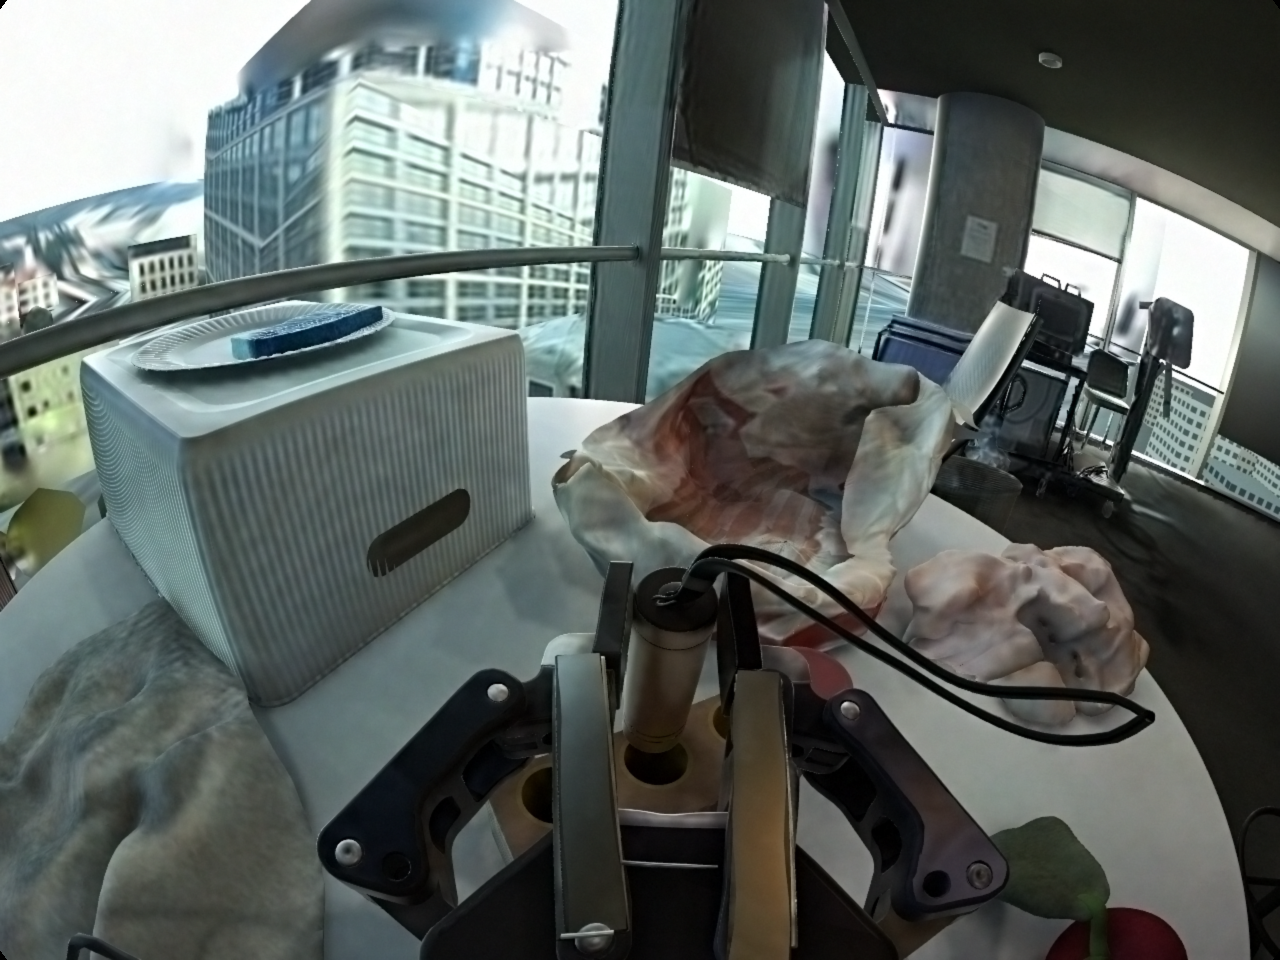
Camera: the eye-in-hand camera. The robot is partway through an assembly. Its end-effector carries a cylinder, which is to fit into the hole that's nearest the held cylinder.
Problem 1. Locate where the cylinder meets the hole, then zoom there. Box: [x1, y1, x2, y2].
[470, 490, 860, 880]
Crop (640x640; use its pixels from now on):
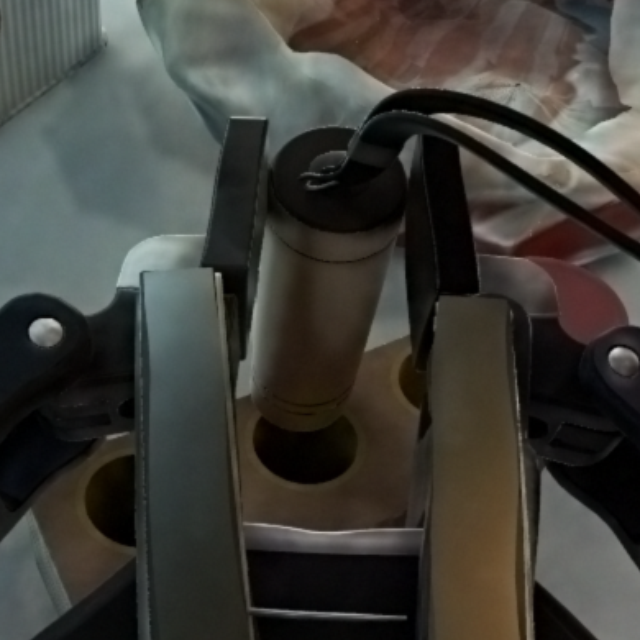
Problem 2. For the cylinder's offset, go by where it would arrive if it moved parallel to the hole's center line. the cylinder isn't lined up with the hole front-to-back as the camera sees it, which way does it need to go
forward, toward the camera
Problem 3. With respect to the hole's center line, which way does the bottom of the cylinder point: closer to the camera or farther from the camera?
Farther
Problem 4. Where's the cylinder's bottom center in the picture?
(300, 388)
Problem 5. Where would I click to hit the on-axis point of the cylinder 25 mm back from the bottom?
(308, 342)
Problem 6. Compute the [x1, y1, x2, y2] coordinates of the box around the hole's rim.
[252, 399, 358, 484]
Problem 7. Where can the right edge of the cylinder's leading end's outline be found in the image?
(349, 397)
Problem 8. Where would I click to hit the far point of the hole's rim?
(313, 400)
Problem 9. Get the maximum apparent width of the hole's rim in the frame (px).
106
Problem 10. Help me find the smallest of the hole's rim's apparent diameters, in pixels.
83
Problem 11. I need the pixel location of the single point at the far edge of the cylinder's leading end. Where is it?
(309, 345)
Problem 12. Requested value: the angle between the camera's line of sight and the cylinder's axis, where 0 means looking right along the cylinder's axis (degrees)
26
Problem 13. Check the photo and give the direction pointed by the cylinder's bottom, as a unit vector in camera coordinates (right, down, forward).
[-0.06, 0.78, 0.63]
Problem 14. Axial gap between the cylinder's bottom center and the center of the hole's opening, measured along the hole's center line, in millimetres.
5.4 mm
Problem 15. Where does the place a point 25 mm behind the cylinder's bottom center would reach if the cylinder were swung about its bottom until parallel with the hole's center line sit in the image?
(312, 324)
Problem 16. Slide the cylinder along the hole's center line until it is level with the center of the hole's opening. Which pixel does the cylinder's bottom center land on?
(297, 400)
